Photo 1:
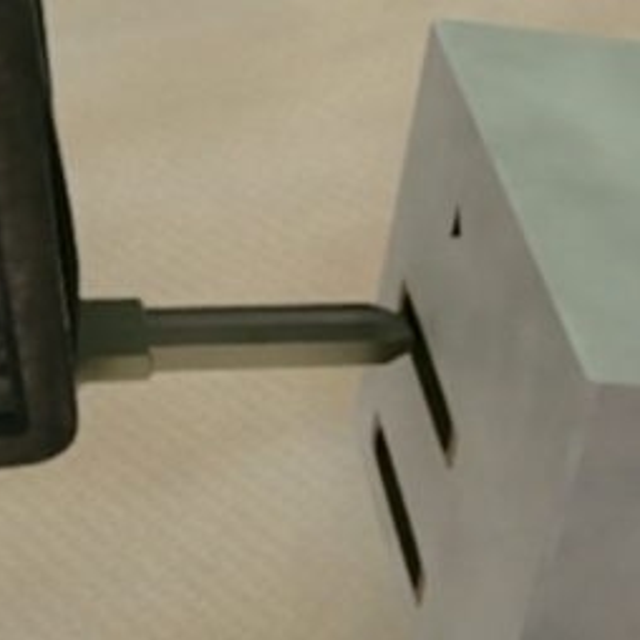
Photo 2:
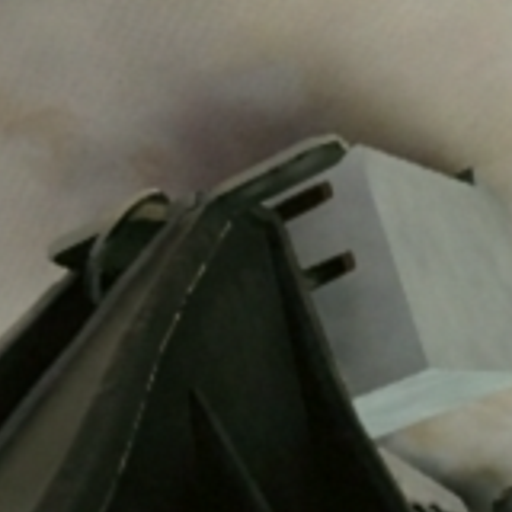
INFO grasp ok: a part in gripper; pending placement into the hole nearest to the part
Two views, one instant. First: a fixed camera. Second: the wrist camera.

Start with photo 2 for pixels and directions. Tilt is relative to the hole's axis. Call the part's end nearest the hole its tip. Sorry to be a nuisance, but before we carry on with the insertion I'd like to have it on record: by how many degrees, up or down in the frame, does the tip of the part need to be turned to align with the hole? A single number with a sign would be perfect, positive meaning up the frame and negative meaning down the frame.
+6°
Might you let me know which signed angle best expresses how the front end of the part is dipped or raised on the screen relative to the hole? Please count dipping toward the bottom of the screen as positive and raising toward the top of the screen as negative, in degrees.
+6°
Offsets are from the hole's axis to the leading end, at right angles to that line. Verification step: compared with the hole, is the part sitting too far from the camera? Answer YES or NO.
NO
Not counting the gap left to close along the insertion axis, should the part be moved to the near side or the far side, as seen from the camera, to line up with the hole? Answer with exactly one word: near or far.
far
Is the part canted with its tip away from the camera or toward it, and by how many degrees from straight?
Tip toward the camera, 3°
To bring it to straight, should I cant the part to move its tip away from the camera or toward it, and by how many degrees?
Tip away from the camera, 3°
